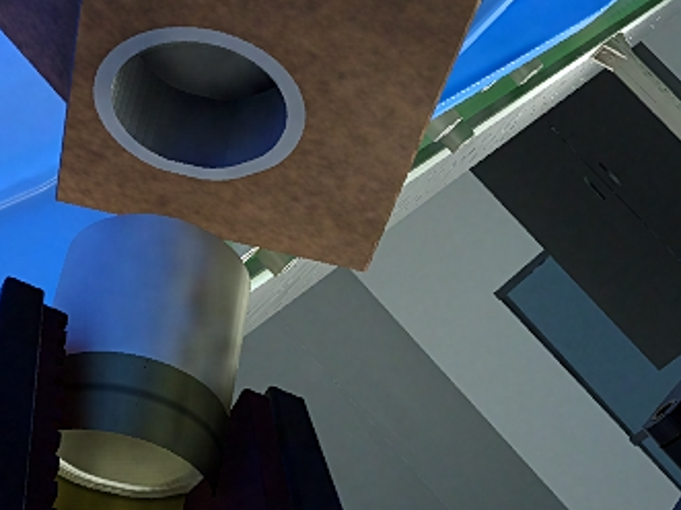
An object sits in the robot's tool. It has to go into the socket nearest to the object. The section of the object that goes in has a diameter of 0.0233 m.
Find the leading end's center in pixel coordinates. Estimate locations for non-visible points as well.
(158, 272)
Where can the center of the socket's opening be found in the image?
(198, 107)
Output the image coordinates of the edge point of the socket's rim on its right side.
(285, 128)
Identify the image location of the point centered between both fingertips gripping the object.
(117, 434)
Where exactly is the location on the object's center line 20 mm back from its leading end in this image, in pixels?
(127, 409)
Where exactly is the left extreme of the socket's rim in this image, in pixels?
(111, 87)
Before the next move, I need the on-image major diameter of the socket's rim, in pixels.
178
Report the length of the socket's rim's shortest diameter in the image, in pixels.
122
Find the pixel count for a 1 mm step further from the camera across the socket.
5.1
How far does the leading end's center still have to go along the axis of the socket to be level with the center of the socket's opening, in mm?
26.3 mm
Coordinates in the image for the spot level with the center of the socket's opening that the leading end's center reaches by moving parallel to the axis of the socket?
(193, 122)
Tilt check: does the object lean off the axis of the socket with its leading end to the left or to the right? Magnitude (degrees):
0°
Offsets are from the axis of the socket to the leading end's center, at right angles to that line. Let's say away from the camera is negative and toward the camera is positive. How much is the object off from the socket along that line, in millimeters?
-3.0 mm
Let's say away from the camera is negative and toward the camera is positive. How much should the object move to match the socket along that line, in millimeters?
+3.0 mm
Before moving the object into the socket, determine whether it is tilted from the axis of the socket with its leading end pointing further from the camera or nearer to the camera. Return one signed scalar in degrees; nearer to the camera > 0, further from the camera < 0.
0
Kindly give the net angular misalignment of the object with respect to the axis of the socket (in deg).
0
